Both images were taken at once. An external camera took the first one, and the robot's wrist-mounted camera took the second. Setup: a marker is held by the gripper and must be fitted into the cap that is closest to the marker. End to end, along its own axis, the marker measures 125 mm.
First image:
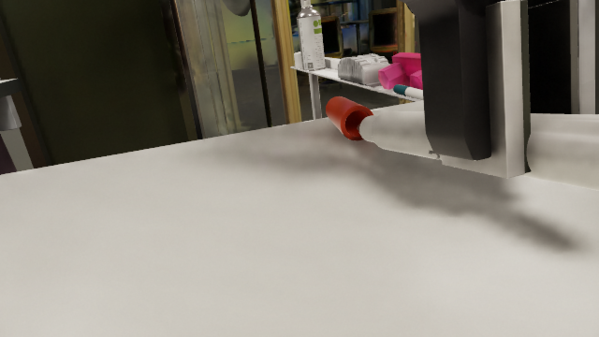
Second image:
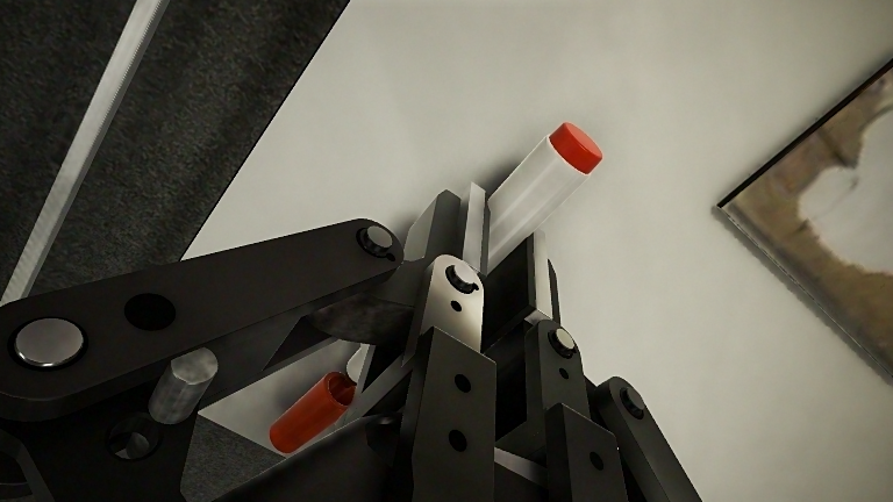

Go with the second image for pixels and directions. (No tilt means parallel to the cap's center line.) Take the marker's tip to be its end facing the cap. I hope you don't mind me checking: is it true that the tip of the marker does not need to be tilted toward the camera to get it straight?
No
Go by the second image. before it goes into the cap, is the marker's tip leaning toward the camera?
no
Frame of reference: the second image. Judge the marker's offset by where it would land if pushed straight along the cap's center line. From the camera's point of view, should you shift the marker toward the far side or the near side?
The near side
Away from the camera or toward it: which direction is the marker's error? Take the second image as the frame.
Away from the camera.
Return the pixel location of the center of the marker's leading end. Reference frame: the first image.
(357, 127)
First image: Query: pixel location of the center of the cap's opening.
(358, 123)
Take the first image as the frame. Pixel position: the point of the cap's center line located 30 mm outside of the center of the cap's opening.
(382, 141)
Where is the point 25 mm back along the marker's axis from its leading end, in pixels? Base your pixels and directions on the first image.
(386, 130)
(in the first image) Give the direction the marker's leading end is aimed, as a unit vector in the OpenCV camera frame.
[-0.31, -0.15, 0.94]
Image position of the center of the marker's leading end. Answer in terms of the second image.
(344, 387)
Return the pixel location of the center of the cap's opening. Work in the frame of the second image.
(342, 390)
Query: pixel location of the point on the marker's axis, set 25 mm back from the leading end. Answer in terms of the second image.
(377, 352)
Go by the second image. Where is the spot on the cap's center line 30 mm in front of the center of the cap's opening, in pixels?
(396, 346)
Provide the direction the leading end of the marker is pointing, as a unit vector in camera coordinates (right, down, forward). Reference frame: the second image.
[-0.58, 0.63, 0.52]
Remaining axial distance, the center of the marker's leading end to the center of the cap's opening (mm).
0.3 mm
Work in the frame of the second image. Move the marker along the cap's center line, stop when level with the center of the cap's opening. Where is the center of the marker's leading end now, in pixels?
(343, 387)
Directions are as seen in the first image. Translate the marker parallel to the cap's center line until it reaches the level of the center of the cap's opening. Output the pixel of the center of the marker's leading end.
(357, 127)
